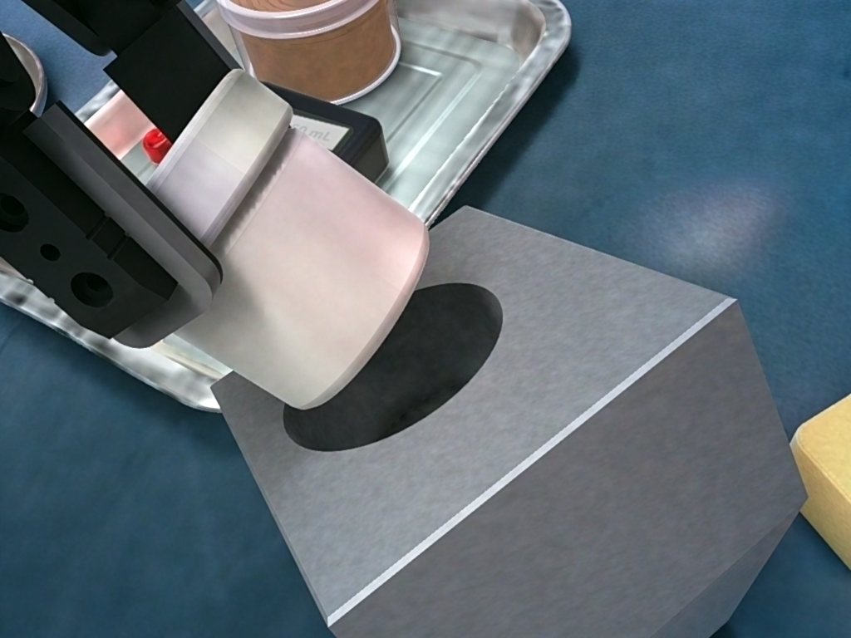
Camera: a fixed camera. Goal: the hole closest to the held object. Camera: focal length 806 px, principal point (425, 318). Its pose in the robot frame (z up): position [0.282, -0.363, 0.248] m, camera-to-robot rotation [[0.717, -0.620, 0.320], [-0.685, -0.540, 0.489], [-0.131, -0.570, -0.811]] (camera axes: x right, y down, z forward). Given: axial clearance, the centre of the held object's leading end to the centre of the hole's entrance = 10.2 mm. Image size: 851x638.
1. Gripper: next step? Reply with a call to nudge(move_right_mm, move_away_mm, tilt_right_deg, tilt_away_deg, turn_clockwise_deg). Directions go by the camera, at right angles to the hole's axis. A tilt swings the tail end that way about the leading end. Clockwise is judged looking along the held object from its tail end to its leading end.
nudge(-0.4, -3.0, 22, -9, 0)
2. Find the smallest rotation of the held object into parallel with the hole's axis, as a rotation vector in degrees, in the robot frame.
[15, 16, -9]
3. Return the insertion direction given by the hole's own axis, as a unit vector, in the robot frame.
[0.00, -0.50, -0.87]
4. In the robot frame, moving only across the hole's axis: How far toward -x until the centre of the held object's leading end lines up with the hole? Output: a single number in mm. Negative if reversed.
+1.2
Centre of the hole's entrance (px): (389, 359)
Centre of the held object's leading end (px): (364, 317)
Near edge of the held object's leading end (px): (379, 352)
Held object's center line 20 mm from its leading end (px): (285, 264)
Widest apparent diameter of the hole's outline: 250 px
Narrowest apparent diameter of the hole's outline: 119 px
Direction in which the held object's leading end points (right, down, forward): [0.78, 0.54, 0.32]
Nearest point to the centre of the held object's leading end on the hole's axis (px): (366, 323)
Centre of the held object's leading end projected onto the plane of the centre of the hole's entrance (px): (387, 353)
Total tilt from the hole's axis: 24°
